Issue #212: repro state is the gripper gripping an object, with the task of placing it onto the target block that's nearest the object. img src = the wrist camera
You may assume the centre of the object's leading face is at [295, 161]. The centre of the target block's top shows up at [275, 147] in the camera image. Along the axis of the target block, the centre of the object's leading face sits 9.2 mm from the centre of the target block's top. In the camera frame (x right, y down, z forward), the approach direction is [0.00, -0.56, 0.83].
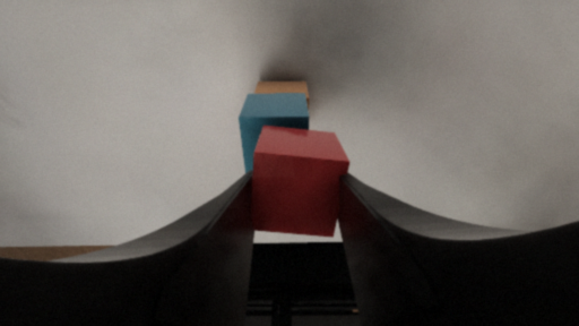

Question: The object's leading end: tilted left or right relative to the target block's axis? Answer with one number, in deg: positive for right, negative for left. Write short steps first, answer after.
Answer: Leading end at [295, 161]
30 mm back along its center line: [296, 187]
If it were straight, that would be at [296, 196]
The difference has a component of 0.7 px left
At about 2.08 px/mm, that's 0.7 / 2.08 = 0.3 mm
Its tail end leans asin(0.3 / 30) = 1° that way, so its leading end points right
Answer: 1
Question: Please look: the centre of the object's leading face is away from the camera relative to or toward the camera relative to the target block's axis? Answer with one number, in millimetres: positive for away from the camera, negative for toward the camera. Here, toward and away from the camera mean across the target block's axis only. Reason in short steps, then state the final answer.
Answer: Leading end at [295, 161], target block at [275, 147]
Gap along the axis ≈ 9.2 mm
Pushed straight on, it lands at [294, 153]
Its miss has a component of 5.1 px away from the camera
Scale that way ≈ 1.41 px/mm
Offset = 5.1 / 1.41 = 3.6 mm
Answer: 3.6
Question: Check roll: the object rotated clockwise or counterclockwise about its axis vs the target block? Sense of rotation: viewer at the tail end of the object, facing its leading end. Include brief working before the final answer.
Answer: Across its leading end, its midline runs from [261, 158] to [328, 164]
Matched to the target block, that would run from [261, 161] to [329, 161]
So it's rolled about 6° clockwise
Answer: clockwise
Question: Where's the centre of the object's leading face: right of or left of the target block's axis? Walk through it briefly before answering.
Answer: Leading end at [295, 161], target block at [275, 147]
Gap along the axis ≈ 9.2 mm
Pushed straight on, it lands at [294, 153]
Its miss has a component of 19.8 px right
Scale that way ≈ 1.65 px/mm
Offset = 19.8 / 1.65 = 12.0 mm
Answer: right
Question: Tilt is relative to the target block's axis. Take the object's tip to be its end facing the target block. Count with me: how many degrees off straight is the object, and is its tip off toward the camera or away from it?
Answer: 10 degrees, away from the camera.
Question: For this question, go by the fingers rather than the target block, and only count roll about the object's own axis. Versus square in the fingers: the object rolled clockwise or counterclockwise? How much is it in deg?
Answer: clockwise, 10 degrees
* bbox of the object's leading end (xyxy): [259, 124, 335, 194]
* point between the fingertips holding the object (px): [291, 172]
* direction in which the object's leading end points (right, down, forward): [0.00, -0.41, 0.91]
